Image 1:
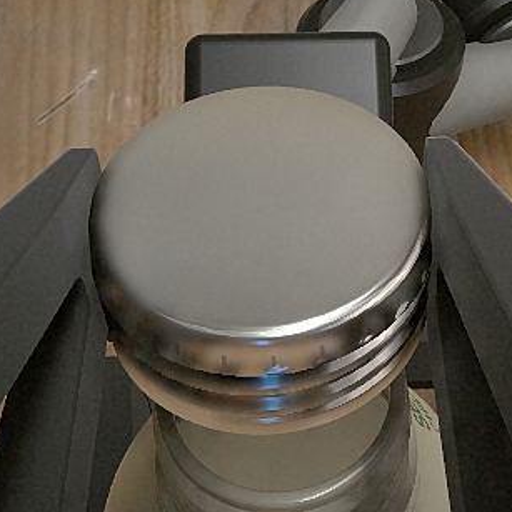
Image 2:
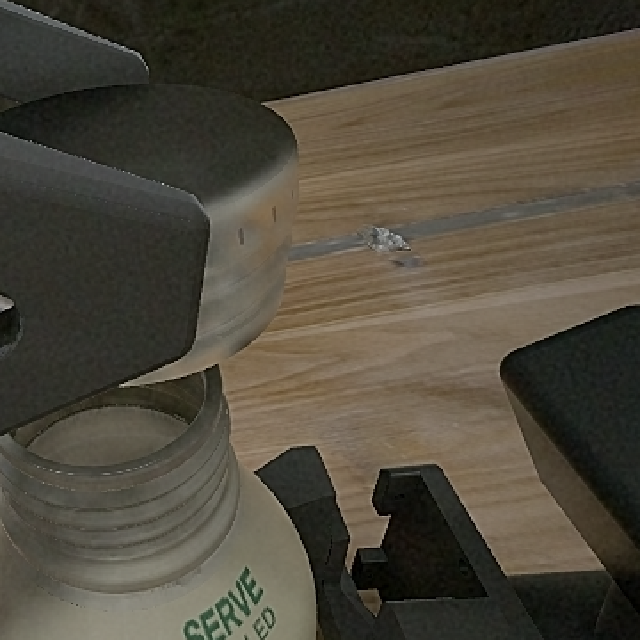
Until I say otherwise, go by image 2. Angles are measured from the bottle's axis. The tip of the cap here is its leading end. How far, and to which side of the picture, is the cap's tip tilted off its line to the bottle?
3.2° to the left

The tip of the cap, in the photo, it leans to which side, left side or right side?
left

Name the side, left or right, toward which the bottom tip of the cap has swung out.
left

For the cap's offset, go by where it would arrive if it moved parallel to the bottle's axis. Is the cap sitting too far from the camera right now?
Yes

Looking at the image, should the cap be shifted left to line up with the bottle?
Yes
